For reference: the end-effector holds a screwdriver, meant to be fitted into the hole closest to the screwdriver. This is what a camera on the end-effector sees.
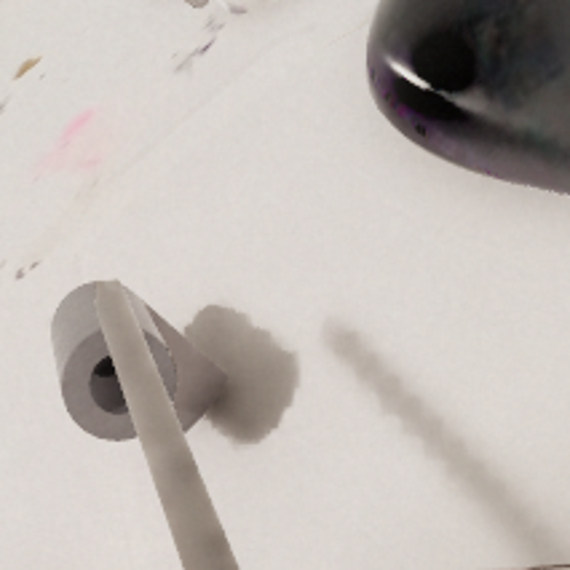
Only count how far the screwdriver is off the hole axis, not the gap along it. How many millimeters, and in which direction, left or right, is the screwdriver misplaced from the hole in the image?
3.7 mm, left
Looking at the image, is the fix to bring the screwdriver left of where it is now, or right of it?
The fix is to bring it right.
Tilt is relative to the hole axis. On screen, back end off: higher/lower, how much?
Lower, 9°
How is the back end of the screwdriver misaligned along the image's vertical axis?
Tilted down
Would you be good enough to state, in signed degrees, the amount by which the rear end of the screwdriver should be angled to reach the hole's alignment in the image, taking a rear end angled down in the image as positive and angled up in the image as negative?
-9°
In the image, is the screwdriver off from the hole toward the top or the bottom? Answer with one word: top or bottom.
top
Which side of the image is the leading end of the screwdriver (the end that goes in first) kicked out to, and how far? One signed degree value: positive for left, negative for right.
2°
